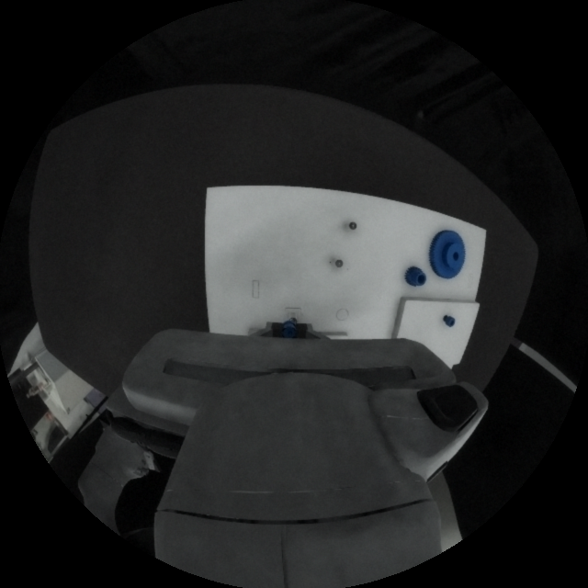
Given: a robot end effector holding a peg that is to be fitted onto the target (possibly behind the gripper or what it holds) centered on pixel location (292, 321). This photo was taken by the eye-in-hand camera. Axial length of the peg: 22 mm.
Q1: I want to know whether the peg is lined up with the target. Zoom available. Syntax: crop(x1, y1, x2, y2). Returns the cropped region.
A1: crop(240, 280, 340, 380)
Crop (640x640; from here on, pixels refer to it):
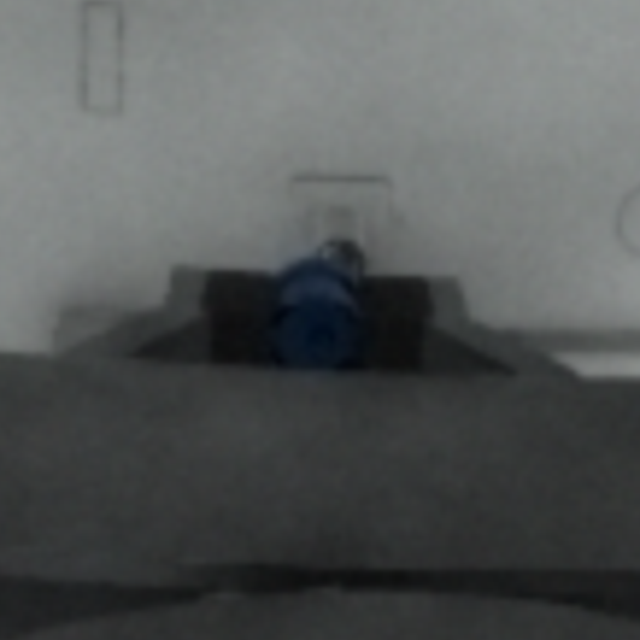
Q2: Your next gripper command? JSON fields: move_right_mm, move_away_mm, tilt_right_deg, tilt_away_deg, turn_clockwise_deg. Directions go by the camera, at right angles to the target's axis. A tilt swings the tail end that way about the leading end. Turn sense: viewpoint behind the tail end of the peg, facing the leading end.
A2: {"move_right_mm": 4.2, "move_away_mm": 2.2, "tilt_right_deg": -1, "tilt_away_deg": 5, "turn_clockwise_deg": 0}
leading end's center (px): [313, 301]
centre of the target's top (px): [340, 263]
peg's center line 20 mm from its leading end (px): [316, 353]
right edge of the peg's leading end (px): [362, 300]
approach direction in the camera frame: [-0.02, -0.28, 0.96]
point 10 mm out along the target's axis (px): [341, 288]
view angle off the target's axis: 24.0°
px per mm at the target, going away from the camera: 5.5
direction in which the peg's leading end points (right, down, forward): [-0.04, -0.20, 0.98]
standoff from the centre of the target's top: 19.0 mm
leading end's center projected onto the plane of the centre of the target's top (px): [313, 251]
